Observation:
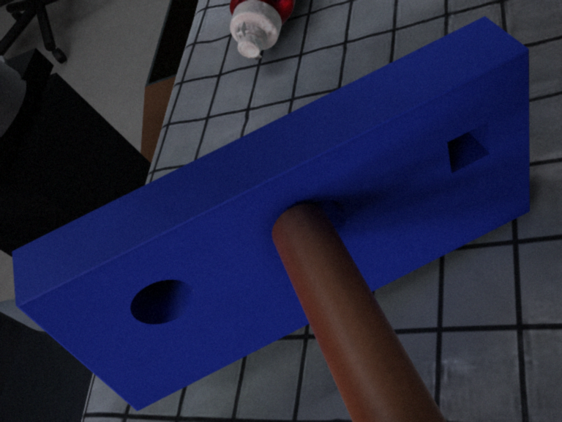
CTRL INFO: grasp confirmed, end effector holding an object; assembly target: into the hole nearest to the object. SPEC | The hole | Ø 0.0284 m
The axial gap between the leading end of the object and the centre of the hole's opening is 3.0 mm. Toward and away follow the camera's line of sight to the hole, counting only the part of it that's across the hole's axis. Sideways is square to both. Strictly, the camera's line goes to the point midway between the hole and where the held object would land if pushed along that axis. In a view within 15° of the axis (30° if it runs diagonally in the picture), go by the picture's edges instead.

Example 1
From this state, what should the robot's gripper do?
Swing the object's tail end 7° away from the viewer, pivoting on its leading end. Shift the object 7 mm to the right and 8 mm away from the viewer. Then push it straight in.
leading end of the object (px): [299, 227]
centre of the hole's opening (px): [317, 224]
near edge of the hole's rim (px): [306, 205]
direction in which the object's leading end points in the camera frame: [-0.28, -0.58, 0.77]
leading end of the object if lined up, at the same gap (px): [320, 229]
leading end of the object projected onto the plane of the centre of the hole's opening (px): [297, 222]
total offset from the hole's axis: 11 mm
